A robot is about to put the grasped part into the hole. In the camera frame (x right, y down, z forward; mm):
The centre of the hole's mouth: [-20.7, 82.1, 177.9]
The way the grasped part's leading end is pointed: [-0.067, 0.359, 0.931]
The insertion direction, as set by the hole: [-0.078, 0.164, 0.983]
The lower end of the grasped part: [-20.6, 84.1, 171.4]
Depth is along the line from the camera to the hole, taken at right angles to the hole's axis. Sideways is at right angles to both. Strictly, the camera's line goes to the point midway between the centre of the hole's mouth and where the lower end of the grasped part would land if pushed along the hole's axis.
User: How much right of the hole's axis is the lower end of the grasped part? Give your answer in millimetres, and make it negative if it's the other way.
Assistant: -0.1

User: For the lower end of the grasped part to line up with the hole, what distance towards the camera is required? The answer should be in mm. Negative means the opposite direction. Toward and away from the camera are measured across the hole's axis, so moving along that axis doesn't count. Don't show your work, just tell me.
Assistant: 3.1

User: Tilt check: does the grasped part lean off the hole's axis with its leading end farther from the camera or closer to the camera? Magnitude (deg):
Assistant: 11° farther

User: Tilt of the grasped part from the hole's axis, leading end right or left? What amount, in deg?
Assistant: 2° right
